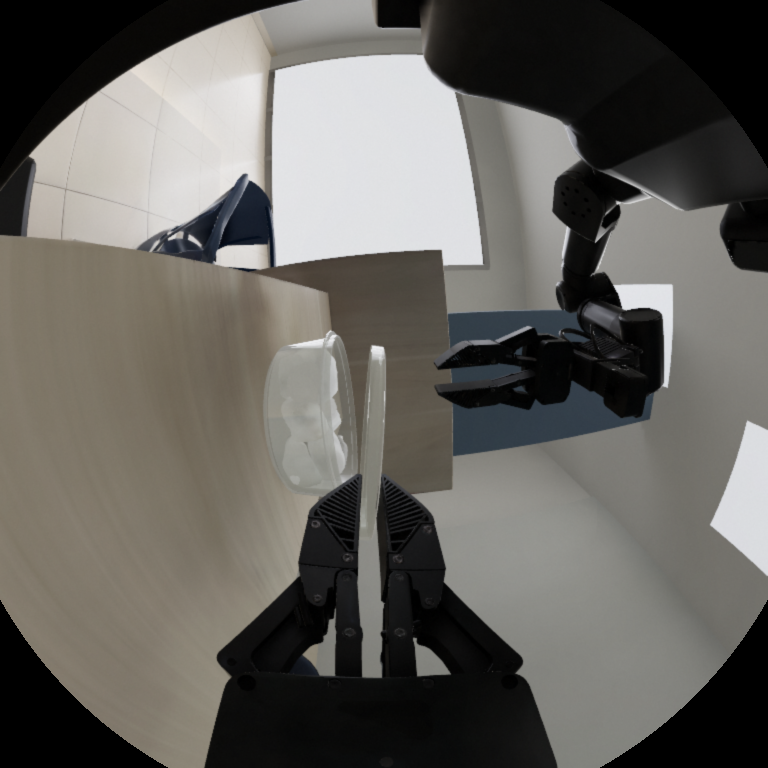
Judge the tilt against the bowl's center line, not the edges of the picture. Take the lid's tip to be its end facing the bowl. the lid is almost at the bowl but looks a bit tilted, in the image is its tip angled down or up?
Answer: its tip is angled up.
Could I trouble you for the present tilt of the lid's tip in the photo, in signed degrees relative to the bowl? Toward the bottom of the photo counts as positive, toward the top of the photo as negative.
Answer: -9°
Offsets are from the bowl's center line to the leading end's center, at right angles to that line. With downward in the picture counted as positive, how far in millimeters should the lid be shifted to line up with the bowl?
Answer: -22.1 mm
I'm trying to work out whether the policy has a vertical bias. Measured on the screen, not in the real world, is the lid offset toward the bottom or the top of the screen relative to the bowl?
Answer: Bottom
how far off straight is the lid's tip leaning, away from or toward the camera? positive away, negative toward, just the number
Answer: -6°
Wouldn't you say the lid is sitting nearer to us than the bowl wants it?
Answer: Yes
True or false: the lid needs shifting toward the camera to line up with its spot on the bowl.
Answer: False
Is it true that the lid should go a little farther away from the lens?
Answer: Yes
